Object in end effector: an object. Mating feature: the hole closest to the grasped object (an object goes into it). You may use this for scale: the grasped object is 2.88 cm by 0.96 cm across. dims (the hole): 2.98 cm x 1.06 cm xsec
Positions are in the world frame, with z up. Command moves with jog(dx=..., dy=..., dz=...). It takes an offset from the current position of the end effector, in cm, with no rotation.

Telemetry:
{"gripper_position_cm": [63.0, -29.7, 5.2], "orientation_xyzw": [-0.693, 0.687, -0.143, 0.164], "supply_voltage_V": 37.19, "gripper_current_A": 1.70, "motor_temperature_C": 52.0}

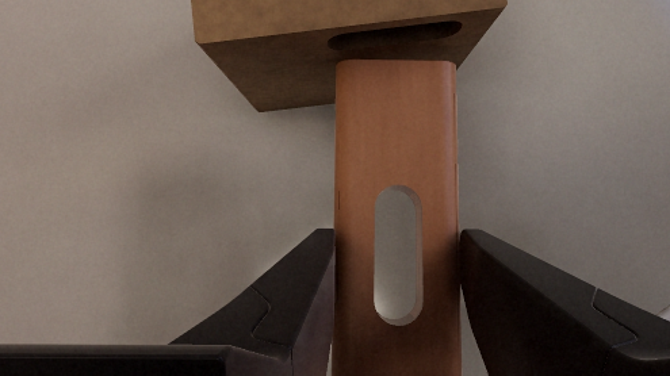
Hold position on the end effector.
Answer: jog(dx=0.0, dy=0.0, dz=0.0)
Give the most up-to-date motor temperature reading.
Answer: 52.0 C
